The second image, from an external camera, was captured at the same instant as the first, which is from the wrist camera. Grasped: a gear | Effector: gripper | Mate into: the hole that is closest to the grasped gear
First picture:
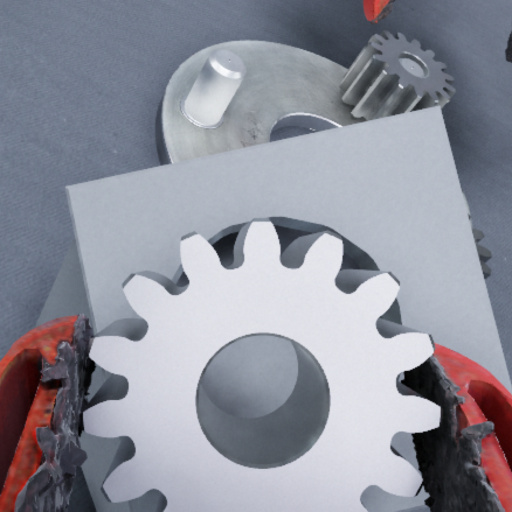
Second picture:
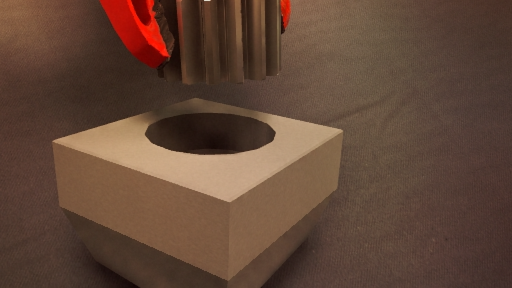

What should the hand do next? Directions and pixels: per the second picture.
Swing the gear's tail end 4° right, pivoting on its leading end. Move the gear 3 mm left and 6 mm to the near side. Then slide it straight in.
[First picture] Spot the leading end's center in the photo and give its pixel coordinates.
[248, 367]
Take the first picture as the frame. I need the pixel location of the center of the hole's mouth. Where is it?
[279, 341]
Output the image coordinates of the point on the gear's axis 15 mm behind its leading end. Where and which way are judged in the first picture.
[256, 385]
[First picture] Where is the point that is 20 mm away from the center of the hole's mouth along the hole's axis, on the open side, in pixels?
[289, 349]
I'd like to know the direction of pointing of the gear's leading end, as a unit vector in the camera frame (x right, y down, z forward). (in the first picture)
[-0.04, 0.04, 1.00]
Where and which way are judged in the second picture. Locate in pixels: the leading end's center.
[220, 72]
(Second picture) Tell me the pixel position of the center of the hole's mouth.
[211, 131]
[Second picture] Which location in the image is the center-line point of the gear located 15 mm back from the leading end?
[217, 28]
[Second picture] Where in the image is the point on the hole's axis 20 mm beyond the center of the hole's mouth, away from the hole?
[211, 74]
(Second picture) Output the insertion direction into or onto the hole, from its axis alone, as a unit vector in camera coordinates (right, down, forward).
[-0.04, 0.94, 0.34]
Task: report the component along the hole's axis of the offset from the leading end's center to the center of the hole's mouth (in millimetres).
19
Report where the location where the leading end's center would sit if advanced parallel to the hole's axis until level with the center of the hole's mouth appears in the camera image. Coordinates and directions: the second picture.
[219, 125]
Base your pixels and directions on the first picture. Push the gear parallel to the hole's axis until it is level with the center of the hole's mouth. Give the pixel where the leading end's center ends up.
[244, 357]
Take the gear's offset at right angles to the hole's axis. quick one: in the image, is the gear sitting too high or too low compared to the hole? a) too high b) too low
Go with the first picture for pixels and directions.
b
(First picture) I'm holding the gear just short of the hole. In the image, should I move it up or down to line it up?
up
